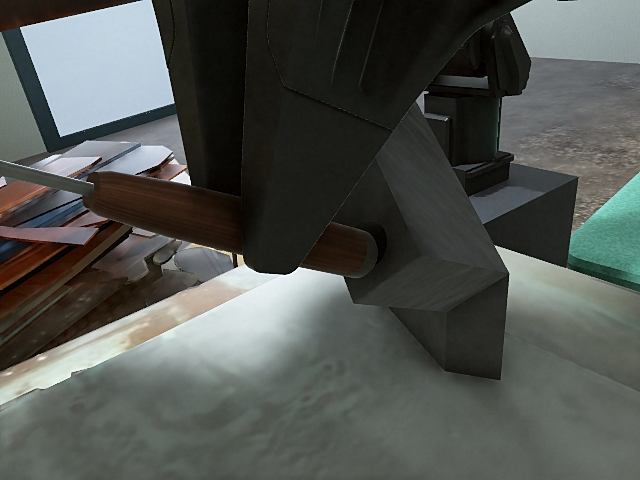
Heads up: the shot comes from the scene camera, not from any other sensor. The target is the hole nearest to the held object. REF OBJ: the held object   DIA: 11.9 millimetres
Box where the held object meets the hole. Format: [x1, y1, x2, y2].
[290, 180, 430, 320]
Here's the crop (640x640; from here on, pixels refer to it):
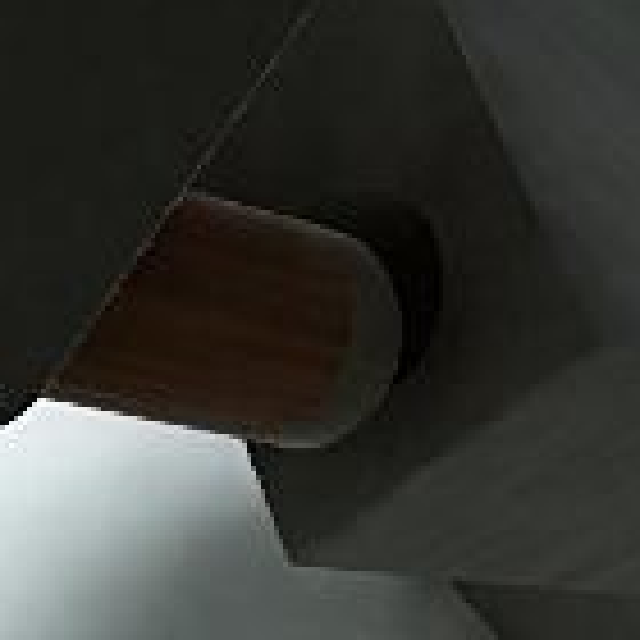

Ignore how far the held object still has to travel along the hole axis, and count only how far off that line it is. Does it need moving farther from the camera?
Yes.

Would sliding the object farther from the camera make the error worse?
No

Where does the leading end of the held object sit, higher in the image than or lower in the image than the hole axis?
Lower

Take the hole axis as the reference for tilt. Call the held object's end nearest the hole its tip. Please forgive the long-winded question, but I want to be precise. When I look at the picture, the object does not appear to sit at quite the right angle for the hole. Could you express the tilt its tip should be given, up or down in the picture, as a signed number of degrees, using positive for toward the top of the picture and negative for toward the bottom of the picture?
+2.0°

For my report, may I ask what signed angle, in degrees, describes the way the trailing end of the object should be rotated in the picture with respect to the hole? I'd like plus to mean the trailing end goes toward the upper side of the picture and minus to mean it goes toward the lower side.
-2.0°

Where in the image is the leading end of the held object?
[332, 344]

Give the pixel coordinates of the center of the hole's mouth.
[353, 293]

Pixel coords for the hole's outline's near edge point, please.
[441, 309]

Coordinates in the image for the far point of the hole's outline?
[271, 278]

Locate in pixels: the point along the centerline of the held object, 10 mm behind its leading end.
[213, 315]

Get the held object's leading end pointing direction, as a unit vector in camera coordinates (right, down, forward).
[0.67, 0.17, 0.72]

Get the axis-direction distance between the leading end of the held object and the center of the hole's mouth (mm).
4.3 mm

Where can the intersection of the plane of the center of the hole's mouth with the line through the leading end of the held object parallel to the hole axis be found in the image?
[381, 353]
